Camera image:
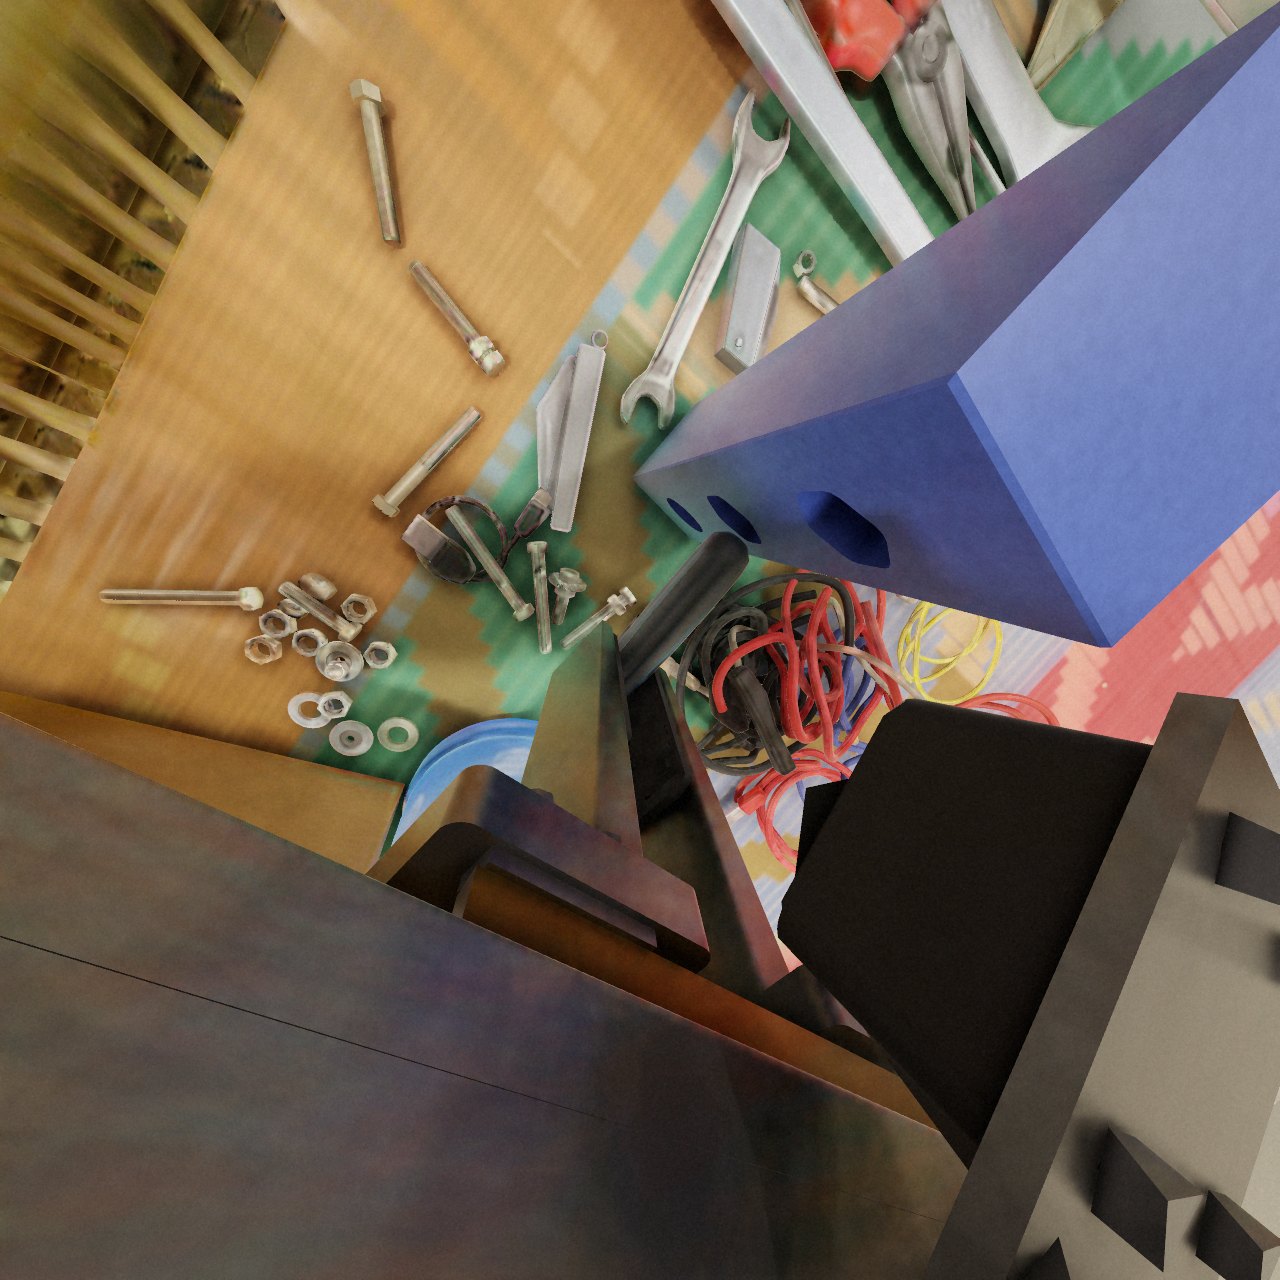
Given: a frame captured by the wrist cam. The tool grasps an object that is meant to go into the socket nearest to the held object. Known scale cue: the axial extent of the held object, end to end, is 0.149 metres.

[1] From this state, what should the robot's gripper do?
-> Swing the object's rear end 2° away from the camera, pivoting on its leading end. Move the object 0.0046 m left and 0.0040 m away from the camera. Then guide it straight in.
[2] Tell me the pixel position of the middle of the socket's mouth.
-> x=733, y=520
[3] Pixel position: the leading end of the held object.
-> x=737, y=539
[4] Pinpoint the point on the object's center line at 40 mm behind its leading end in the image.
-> x=645, y=646
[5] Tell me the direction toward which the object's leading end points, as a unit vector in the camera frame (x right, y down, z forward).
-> [0.65, -0.76, -0.06]
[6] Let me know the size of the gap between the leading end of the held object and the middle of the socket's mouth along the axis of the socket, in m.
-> 0.0042 m
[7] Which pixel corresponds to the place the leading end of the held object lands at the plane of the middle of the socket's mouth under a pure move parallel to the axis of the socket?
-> x=748, y=528
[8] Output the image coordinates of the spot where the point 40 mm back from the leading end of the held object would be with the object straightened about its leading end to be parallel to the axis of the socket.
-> x=642, y=643
